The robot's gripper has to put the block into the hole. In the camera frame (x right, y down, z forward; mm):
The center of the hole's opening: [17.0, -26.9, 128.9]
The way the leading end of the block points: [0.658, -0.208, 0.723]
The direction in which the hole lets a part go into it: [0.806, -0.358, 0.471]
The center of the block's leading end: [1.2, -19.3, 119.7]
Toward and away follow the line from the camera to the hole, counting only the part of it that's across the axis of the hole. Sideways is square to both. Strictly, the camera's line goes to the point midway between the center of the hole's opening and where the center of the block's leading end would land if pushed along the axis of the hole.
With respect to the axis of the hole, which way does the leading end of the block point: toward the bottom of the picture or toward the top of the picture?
down

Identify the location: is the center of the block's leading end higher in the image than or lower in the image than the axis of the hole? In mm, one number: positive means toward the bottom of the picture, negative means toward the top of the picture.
0.5

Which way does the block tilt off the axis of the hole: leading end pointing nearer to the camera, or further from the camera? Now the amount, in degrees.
further, 17°

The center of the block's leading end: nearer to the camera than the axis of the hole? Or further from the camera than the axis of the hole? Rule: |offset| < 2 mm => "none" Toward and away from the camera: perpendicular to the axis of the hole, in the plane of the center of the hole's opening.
none
